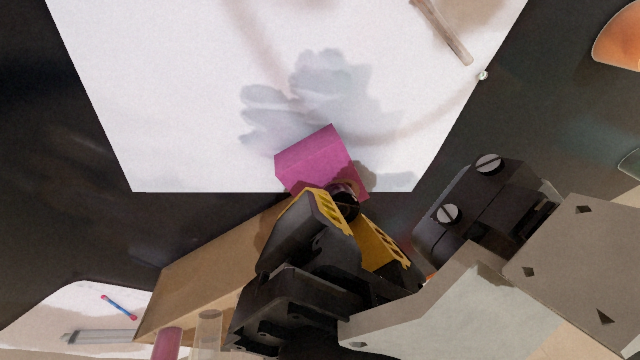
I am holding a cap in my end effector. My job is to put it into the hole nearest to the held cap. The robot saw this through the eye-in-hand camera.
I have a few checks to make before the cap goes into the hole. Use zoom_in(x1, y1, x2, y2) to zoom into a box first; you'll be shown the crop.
zoom_in(280, 130, 380, 230)
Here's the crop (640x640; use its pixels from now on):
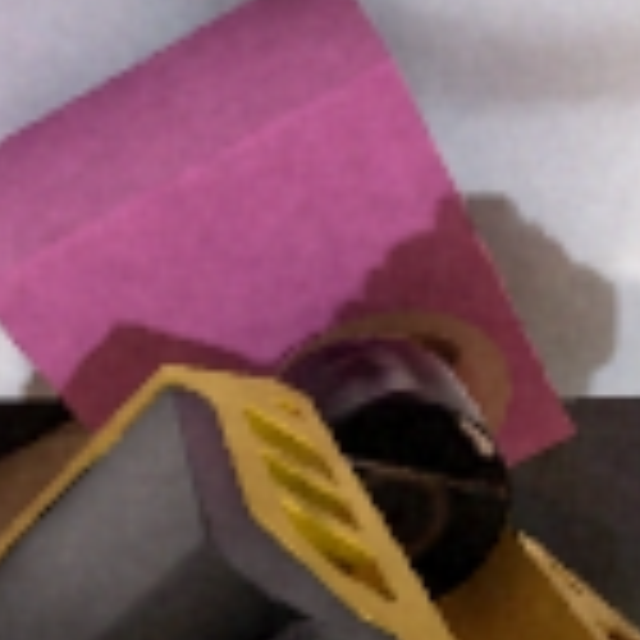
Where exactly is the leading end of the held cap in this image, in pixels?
[361, 439]
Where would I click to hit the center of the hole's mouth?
[382, 416]
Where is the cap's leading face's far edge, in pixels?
[398, 527]
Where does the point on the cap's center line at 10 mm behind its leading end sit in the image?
[377, 475]
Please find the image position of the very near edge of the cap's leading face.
[322, 345]
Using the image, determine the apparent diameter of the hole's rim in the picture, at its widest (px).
214
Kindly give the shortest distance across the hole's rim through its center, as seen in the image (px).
150
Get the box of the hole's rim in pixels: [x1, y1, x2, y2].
[278, 332, 484, 493]
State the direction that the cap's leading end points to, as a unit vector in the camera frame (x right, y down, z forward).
[-0.13, -0.38, 0.91]
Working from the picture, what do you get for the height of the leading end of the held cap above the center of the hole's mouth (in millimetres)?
12.7
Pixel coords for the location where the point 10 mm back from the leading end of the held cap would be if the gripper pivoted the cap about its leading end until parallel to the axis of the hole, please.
[381, 491]
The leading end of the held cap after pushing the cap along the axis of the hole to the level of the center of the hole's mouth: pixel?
[338, 379]
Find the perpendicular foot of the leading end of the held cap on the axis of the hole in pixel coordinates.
[407, 476]
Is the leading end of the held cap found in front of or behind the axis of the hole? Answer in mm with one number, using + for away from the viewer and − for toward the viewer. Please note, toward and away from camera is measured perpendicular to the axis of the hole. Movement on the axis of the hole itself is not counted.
-10.4
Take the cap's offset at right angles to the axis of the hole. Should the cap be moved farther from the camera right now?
Yes
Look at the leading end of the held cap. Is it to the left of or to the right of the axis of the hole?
left
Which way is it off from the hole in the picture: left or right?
Left
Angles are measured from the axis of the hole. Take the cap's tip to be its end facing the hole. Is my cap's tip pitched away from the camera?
Yes.
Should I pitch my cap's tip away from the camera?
No.
